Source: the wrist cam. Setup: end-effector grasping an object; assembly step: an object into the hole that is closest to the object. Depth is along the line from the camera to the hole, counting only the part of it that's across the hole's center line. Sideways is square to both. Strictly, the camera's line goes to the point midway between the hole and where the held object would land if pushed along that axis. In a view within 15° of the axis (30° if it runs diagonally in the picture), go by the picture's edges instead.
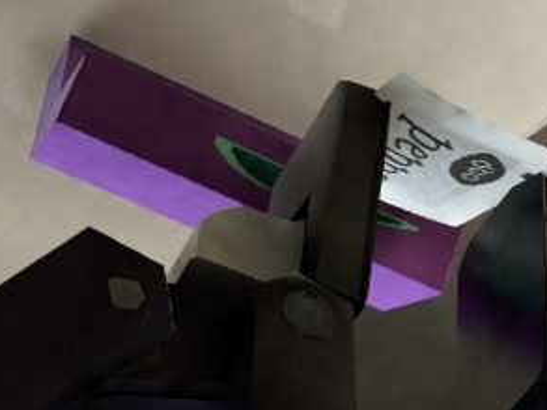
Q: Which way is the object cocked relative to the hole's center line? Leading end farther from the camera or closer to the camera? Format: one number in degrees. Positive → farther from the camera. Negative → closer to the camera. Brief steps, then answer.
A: If it were straight, the object would be seen about 24° from end-on
It's seen about 27° from end-on
Its tail end leans 27 - 24 = 3° farther from the camera, so its leading end points closer to the camera
So: -3
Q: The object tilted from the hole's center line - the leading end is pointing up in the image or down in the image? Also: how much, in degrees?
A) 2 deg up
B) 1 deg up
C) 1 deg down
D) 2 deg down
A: D
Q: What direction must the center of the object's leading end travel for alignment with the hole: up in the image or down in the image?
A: Up
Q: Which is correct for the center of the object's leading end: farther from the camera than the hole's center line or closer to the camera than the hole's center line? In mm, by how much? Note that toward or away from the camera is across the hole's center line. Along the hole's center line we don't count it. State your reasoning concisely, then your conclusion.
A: Leading end at [376, 194], hole at [315, 195]
Gap along the axis ≈ 2.6 mm
Pushed straight in, it lands at [370, 197]
Its miss has a component of 47.6 px farther from the camera
Scale that way ≈ 6.27 px/mm
Offset = 47.6 / 6.27 = 7.6 mm
So: 7.6 mm farther
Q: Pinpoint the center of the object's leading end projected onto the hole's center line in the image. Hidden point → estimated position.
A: [321, 192]
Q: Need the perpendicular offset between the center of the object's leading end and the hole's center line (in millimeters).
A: 8.6
